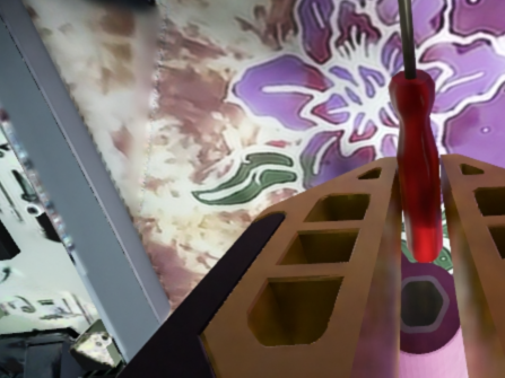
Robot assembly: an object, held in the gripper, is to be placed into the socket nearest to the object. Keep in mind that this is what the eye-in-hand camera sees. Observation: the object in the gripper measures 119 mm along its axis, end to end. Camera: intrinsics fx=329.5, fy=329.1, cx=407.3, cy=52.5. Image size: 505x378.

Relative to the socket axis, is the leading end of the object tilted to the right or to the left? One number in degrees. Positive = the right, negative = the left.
-1

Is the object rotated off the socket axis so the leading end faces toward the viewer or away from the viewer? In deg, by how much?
Away, 3 degrees

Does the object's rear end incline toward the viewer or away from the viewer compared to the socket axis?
Toward

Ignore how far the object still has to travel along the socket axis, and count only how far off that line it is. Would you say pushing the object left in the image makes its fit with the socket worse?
No

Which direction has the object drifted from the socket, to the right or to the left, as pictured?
It has drifted to the right.

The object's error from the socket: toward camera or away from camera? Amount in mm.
Away from camera, 1.4 mm.

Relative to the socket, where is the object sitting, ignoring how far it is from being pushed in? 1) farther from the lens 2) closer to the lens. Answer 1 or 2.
1
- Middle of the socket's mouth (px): (419, 302)
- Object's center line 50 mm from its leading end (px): (413, 106)
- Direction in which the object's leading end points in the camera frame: [0.08, 0.93, 0.36]
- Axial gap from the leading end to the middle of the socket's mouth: 18.3 mm
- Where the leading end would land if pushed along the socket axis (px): (430, 296)
